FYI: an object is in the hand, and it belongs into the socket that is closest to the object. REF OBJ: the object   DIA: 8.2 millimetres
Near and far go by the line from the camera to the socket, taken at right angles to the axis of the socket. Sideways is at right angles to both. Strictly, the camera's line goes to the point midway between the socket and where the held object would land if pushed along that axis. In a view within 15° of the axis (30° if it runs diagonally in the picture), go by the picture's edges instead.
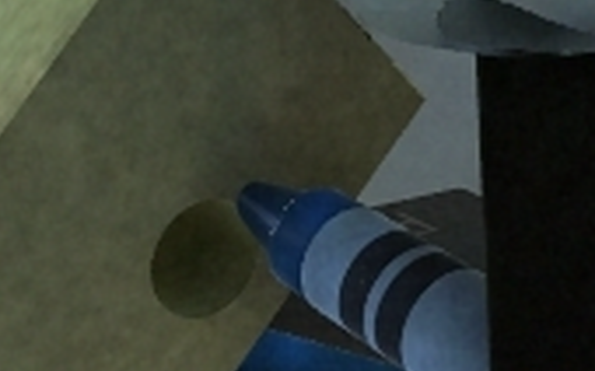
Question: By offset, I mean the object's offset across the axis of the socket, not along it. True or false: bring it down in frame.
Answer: True

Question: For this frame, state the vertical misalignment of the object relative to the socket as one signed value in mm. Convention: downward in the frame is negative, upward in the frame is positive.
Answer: +6 mm

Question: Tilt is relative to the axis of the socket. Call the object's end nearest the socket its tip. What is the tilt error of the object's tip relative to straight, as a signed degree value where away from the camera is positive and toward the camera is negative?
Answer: -2°

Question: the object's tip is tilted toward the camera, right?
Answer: yes

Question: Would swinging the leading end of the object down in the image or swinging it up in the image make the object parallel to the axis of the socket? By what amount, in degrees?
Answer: Down, 3°

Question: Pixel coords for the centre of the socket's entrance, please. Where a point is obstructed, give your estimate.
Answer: (206, 259)

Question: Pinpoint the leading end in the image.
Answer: (247, 196)

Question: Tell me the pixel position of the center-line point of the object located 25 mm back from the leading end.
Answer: (461, 333)

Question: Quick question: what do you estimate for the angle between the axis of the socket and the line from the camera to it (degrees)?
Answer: 39°

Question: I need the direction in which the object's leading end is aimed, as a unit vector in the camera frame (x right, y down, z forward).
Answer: [-0.60, -0.41, 0.69]

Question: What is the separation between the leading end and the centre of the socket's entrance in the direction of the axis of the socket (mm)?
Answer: 2 mm

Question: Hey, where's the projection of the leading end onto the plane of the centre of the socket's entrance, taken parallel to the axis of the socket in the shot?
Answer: (236, 190)
